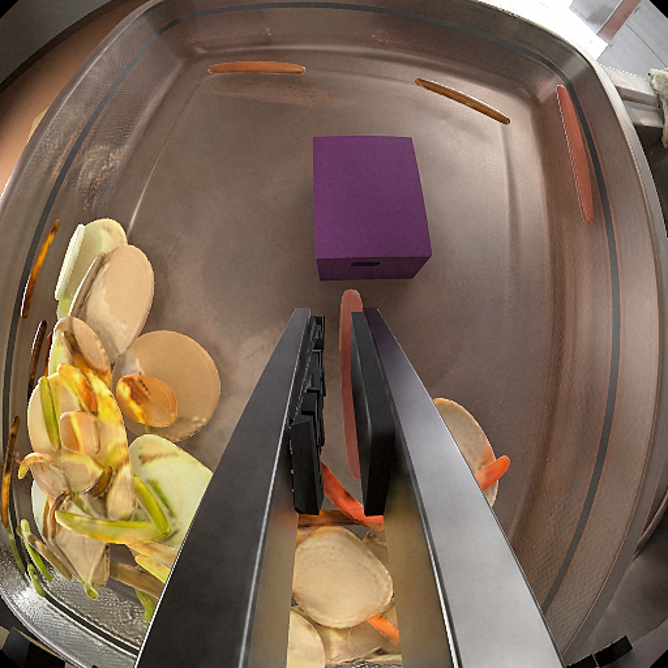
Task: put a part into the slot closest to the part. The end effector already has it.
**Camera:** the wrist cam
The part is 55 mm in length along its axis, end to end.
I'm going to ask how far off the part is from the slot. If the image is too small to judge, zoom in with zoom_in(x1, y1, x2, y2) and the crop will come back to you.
zoom_in(290, 200, 430, 340)
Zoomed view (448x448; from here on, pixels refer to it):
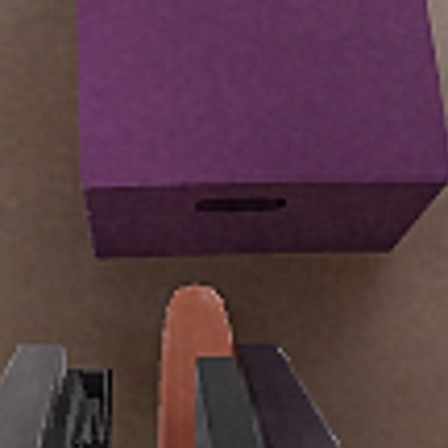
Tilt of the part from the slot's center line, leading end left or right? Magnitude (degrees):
Left, 0.5°
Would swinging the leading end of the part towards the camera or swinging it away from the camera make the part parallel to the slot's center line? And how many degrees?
Away, 1.2°
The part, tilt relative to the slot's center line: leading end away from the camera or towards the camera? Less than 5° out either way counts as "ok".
ok
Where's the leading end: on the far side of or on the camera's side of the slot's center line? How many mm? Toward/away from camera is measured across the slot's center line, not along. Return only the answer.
Camera's side, 1.3 mm
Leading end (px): (194, 285)
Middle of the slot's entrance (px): (239, 205)
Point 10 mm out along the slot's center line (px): (246, 309)
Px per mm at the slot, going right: 10.8
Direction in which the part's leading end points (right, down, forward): [-0.05, -0.99, 0.09]
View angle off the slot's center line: 71.2°
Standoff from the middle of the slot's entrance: 7.9 mm
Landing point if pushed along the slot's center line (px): (189, 203)
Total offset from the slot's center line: 4.8 mm
